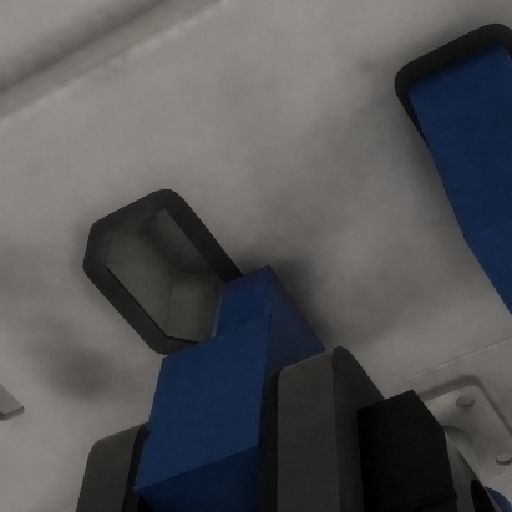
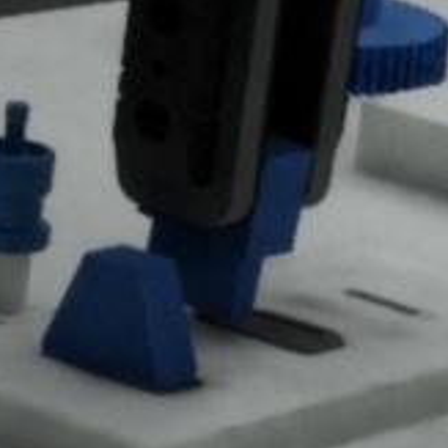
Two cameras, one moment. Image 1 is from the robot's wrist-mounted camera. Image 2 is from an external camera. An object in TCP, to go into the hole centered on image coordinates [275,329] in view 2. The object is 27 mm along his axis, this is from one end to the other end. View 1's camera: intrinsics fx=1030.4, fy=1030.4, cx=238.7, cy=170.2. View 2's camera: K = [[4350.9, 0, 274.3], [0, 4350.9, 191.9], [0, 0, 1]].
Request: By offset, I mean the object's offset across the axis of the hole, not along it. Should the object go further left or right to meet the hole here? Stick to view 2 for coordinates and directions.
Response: right
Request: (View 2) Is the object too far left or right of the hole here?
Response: left
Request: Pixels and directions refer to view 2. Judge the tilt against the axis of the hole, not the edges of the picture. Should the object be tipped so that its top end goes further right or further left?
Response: left
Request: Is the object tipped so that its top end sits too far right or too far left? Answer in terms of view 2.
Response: right
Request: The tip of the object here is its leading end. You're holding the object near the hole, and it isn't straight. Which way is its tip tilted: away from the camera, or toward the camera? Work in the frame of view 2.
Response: away
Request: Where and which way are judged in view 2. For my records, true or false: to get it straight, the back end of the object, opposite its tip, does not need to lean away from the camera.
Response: False
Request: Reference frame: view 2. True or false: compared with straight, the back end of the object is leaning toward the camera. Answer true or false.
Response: true
